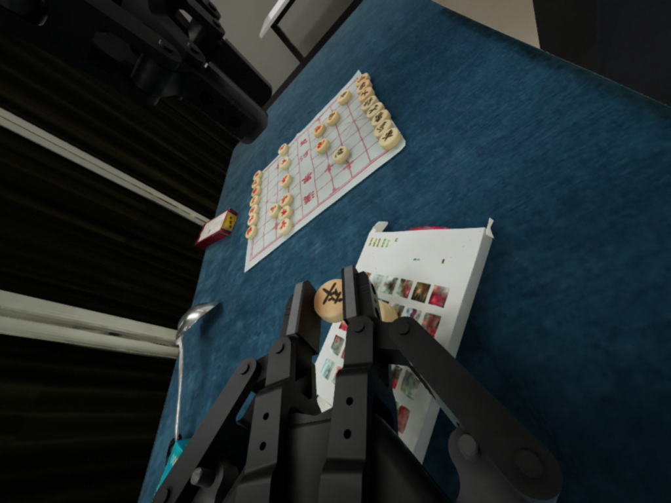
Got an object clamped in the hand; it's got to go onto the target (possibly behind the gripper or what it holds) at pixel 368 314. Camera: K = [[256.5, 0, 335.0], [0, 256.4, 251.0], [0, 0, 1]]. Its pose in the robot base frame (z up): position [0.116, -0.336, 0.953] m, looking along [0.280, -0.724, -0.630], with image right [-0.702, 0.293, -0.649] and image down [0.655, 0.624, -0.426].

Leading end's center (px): (338, 304)
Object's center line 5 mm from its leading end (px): (335, 300)
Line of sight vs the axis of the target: 38°
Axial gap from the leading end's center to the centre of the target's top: 29.5 mm
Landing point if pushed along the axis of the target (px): (366, 317)
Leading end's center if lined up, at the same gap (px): (340, 301)

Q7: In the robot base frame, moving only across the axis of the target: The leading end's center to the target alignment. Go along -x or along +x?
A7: -x

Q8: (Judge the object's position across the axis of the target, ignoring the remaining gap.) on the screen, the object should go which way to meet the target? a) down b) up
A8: b

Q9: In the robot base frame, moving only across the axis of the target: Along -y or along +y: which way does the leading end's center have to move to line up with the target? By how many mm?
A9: 0.8 mm -y

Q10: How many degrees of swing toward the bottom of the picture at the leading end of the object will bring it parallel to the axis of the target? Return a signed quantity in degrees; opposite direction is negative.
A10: -15

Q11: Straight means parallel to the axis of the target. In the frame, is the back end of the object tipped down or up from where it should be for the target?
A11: up

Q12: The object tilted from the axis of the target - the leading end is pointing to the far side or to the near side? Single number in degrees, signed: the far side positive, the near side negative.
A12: 8

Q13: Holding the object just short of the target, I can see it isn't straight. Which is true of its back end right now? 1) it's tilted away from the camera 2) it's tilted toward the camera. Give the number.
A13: 2

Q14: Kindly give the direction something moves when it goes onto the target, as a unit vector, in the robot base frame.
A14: [0.00, 0.00, -1.00]

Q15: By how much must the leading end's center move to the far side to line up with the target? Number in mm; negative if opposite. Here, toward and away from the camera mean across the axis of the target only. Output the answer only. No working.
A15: -0.3

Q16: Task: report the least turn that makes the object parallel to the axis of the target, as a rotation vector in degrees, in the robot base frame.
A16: [-2, 17, 0]
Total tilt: 17°
